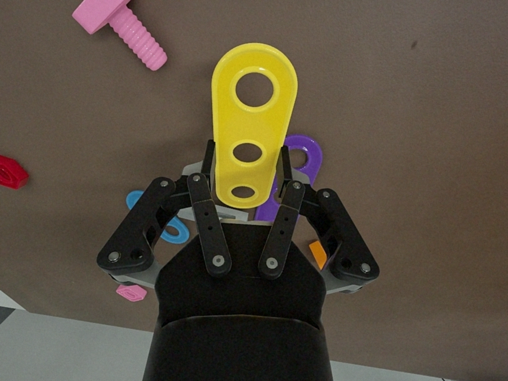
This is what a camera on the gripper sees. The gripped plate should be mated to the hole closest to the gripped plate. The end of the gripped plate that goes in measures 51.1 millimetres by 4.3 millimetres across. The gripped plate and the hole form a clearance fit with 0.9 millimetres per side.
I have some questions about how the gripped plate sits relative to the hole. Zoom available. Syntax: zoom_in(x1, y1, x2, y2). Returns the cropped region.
zoom_in(110, 20, 340, 250)
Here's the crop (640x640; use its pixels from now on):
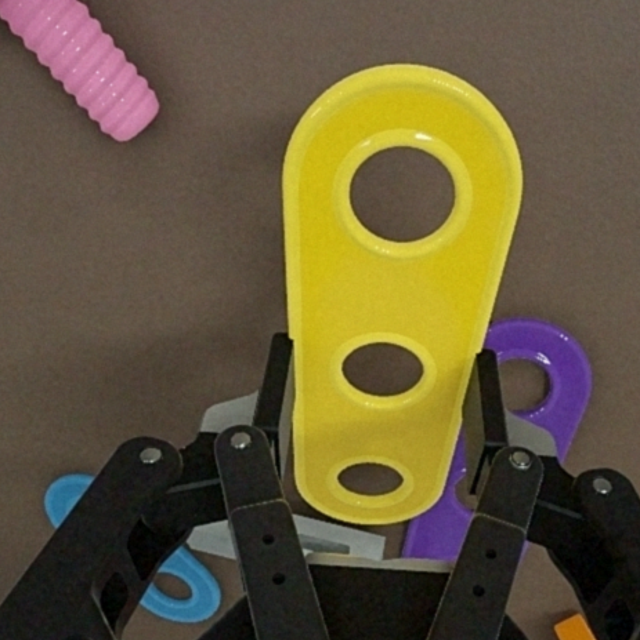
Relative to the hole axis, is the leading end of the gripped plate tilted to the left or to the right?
left
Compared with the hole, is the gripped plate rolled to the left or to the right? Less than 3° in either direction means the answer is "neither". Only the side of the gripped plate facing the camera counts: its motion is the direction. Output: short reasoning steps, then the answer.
Across its leading end, its midline runs from (343, 519) to (388, 522)
Matched to the hole, that would run from (344, 515) to (387, 525)
So it's rolled about 12° to the right
=> right
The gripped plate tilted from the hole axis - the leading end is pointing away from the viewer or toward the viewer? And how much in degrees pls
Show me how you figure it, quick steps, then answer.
Leading end at (365, 520)
50 mm back along its center line: (375, 435)
If it were straight, that would be at (370, 462)
The difference has a component of 28.2 px away from the viewer
At about 2.82 px/mm, that's 28.2 / 2.82 = 10.0 mm
Its rear end leans asin(10.0 / 50) = 12° that way, so its leading end points toward the viewer
=> toward, 12°
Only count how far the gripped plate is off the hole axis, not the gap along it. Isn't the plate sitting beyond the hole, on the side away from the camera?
No
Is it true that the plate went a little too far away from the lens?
No
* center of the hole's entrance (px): (288, 537)
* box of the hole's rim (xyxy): [225, 516, 351, 559]
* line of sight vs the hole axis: 20°
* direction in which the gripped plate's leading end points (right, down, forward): [-0.10, 0.60, 0.79]
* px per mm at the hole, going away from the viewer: 2.2
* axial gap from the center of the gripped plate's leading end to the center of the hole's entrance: 28.1 mm
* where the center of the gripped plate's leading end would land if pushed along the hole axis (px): (364, 544)
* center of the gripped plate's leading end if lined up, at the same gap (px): (282, 512)
